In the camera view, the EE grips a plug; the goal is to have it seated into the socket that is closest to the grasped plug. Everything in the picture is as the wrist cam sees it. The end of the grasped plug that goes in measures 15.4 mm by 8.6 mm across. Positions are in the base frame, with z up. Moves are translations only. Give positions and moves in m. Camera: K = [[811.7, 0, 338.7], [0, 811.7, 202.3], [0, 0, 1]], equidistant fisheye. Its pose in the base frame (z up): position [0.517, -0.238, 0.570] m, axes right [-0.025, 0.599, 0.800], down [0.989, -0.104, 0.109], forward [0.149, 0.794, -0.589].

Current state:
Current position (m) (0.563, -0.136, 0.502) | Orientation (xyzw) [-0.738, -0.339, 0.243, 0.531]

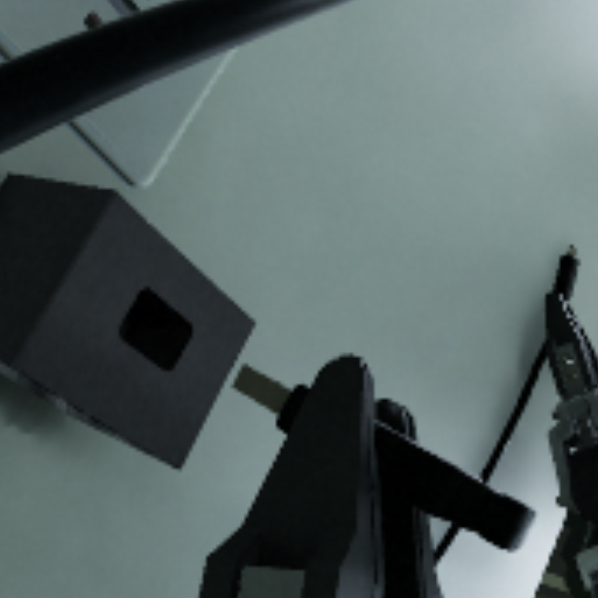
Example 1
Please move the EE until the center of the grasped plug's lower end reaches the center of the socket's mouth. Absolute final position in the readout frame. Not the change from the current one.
(0.561, -0.132, 0.471)
